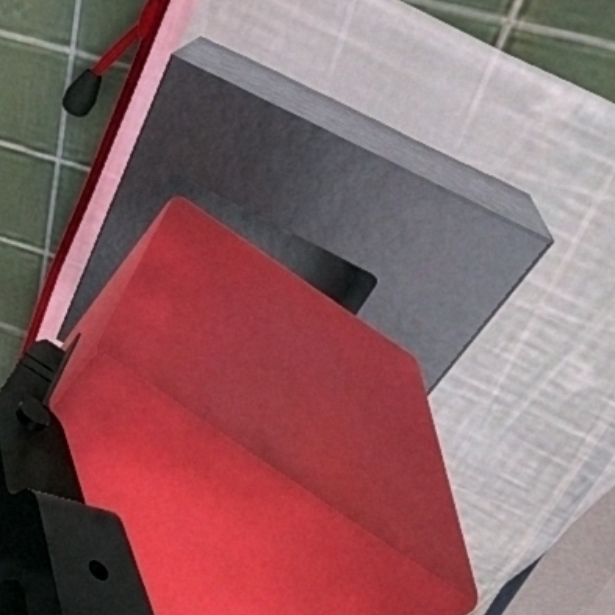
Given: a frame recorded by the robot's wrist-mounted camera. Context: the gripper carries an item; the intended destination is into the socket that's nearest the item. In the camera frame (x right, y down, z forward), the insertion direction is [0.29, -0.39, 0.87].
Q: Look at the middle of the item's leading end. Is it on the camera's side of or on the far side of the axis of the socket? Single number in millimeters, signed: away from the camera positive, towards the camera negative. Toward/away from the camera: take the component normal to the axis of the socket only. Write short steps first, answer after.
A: Leading end at [216, 366], socket at [227, 307]
Gap along the axis ≈ 64.4 mm
Pushed straight in, it lands at [257, 259]
Its miss has a component of 56.3 px towards the camera
Scale that way ≈ 2.44 px/mm
Offset = 56.3 / 2.44 = 23.1 mm
Answer: -23.1
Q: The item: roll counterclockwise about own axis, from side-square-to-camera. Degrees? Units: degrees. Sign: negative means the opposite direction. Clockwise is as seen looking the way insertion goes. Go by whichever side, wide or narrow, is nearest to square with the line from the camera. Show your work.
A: Across its leading end, its midline runs from [102, 289] to [327, 440]
Square to the camera, that would run from [85, 335] to [355, 398]
So it's rolled about 25° clockwise
Answer: -25
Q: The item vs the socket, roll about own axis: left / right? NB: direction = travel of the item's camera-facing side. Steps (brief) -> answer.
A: Across its leading end, its midline runs from [102, 289] to [327, 440]
Matched to the socket, that would run from [92, 308] to [341, 424]
So it's rolled about 11° right
Answer: Right
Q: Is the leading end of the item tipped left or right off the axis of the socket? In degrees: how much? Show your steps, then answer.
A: Leading end at [216, 366]
50 mm back along its center line: [185, 518]
If it were straight, that would be at [160, 512]
The difference has a component of 24.5 px right
At about 5.2 px/mm, that's 24.5 / 5.2 = 4.7 mm
Its tail end leans asin(4.7 / 50) = 5° that way, so its leading end points left
Answer: Left, 5°
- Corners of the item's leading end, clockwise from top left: [176, 189], [419, 357], [250, 510], [41, 374]
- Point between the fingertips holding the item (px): [196, 463]
